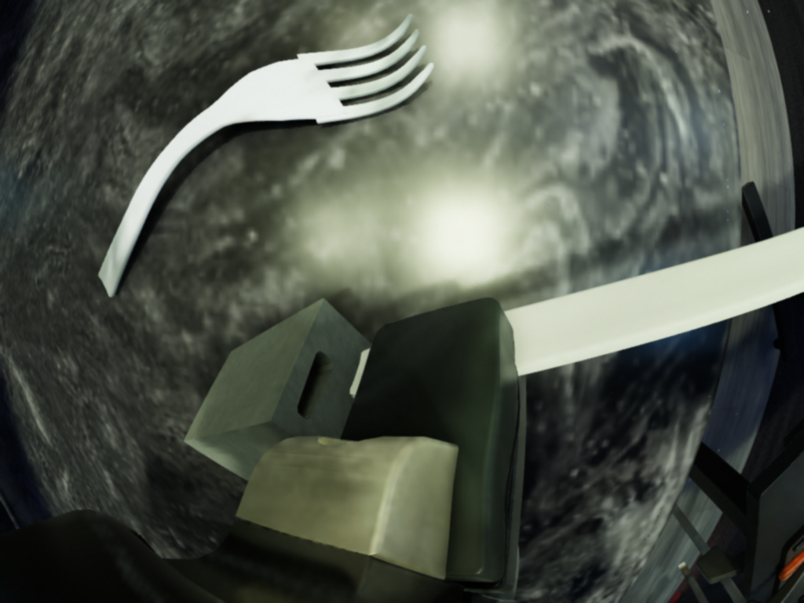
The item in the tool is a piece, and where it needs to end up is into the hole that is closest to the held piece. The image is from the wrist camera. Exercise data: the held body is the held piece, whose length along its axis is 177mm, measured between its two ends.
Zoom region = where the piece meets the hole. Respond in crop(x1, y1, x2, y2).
crop(240, 60, 710, 530)
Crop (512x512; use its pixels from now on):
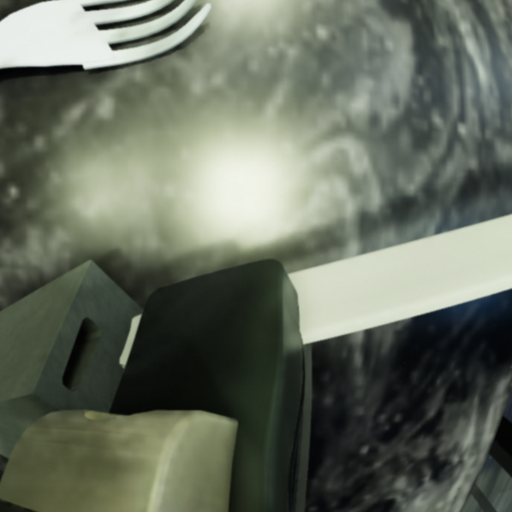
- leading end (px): (131, 344)
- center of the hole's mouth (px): (83, 354)
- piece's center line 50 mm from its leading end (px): (454, 270)
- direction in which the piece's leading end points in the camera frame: [-0.85, 0.25, 0.46]
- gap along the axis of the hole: 5.4 mm
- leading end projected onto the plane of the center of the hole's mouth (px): (109, 351)
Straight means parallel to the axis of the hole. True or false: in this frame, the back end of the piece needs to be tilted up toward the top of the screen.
True
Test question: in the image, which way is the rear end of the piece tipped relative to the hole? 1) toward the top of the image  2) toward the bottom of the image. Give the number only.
2
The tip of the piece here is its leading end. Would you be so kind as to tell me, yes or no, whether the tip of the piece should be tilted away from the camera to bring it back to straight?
Yes
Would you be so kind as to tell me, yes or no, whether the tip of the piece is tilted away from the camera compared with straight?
No
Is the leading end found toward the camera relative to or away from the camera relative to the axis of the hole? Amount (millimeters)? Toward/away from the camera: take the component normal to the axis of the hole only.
away, 6.2 mm
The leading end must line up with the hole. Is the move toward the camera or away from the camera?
toward
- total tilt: 8°
